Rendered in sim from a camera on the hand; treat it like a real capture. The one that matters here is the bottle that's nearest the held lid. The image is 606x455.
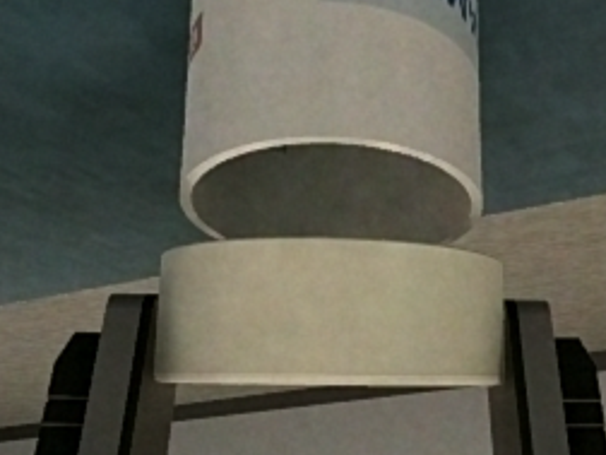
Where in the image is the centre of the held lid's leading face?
[335, 263]
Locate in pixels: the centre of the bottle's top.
[333, 210]
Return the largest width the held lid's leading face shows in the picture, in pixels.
340 px
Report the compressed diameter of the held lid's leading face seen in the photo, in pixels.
44 px
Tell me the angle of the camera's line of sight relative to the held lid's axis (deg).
82.6°
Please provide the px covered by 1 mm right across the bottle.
6.2
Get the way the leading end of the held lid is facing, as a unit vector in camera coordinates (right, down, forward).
[0.01, -1.00, 0.06]
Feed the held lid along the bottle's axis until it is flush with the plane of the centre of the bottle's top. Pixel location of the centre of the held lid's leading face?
[336, 210]
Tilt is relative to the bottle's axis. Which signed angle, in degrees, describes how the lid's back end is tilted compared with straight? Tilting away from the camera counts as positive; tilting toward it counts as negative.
+13.7°
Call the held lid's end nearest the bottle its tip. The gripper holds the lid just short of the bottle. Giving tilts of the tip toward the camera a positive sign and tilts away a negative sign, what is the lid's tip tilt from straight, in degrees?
+13.7°
